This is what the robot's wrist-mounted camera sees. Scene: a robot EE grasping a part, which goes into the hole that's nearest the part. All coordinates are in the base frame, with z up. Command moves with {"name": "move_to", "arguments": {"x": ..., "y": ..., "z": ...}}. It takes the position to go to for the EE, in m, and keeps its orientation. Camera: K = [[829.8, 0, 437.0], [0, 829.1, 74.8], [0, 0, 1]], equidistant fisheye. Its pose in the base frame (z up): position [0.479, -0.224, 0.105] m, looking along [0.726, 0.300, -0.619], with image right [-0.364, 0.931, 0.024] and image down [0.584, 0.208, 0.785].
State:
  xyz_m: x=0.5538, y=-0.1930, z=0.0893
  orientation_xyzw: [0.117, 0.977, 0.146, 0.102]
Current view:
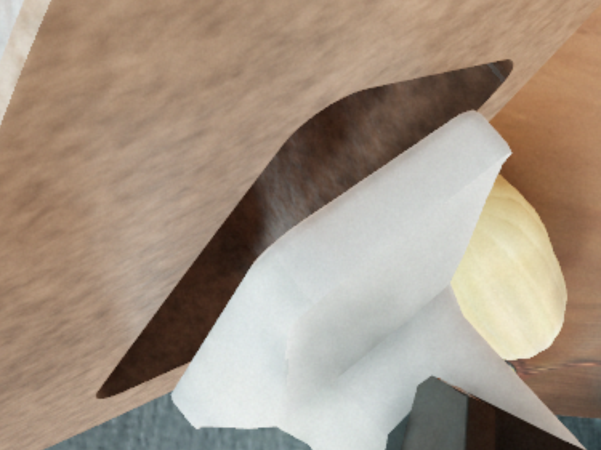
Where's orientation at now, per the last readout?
[0.117, 0.977, 0.146, 0.102]
